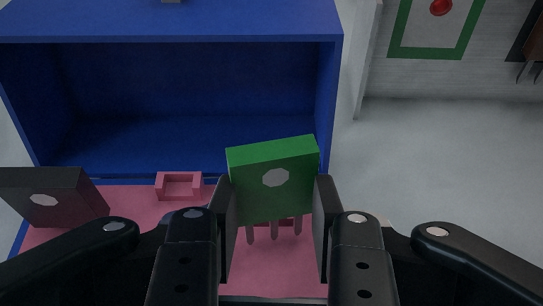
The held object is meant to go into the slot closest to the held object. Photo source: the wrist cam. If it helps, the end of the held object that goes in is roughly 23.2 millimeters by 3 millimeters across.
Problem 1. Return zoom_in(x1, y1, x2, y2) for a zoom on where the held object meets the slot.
zoom_in(200, 96, 410, 306)
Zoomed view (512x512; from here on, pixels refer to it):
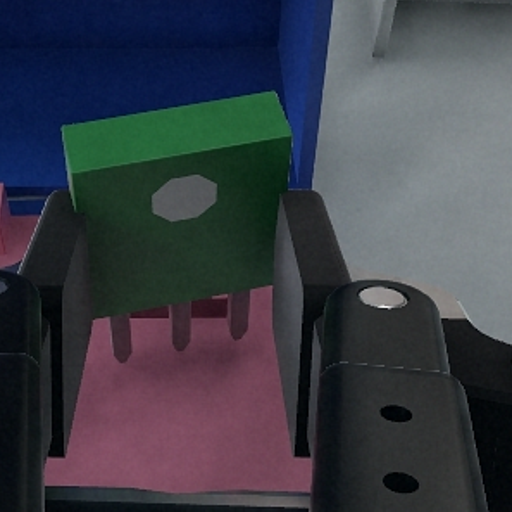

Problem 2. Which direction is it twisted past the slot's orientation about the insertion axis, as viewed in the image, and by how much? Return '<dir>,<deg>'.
counterclockwise,12.0

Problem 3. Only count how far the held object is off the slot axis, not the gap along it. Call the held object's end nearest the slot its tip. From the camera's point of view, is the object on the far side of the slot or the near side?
The near side

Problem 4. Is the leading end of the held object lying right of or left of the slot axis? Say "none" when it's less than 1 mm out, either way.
none

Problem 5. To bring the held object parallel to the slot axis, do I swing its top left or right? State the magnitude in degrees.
Right, 0.8 degrees

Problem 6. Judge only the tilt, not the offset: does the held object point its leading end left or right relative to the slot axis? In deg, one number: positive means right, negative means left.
0.8

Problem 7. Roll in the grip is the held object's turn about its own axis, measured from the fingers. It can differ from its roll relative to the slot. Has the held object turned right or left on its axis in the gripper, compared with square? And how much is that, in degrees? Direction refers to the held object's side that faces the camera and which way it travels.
Right, 13.9 degrees

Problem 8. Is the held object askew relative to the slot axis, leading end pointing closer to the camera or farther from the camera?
Closer

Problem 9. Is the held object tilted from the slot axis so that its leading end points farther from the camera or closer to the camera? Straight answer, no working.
Closer
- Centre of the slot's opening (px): (179, 308)
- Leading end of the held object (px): (180, 348)
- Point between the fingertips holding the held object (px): (183, 250)
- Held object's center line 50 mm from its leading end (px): (177, 150)
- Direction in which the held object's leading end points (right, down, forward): [0.01, 0.69, 0.73]
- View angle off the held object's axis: 32.0 degrees
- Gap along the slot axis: 2.7 mm
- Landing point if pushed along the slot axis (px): (180, 356)
